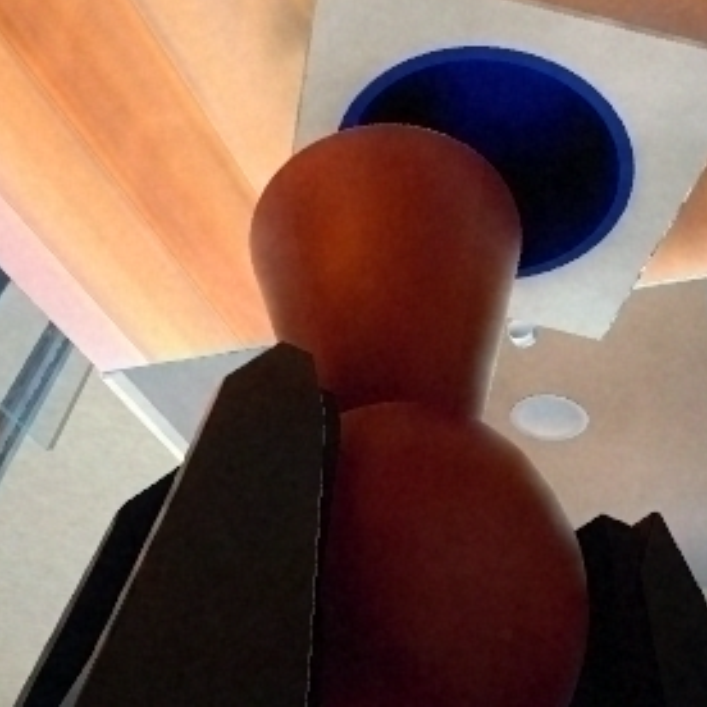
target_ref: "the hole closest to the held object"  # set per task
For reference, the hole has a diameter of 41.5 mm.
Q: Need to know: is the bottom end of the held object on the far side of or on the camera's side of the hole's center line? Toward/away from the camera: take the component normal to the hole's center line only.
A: far side
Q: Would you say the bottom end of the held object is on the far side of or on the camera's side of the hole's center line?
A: far side
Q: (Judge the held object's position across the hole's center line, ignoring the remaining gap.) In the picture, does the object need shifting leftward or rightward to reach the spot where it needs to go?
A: It needs shifting rightward.
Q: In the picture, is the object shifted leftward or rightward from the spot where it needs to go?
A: It's shifted leftward.
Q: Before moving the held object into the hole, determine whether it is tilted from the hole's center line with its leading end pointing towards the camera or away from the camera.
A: away
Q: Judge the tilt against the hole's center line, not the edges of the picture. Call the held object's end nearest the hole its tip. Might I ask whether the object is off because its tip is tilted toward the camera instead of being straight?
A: No
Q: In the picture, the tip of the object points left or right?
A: left
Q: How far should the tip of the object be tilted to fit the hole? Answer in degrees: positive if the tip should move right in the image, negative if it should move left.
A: +10°
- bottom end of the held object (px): [385, 242]
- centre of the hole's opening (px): [479, 176]
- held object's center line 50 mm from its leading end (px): [403, 536]
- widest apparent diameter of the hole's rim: 273 px
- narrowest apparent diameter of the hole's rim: 211 px
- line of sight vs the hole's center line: 39 deg
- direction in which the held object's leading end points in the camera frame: [-0.03, -0.53, 0.85]
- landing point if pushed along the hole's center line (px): [399, 180]
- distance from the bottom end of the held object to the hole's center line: 12.6 mm
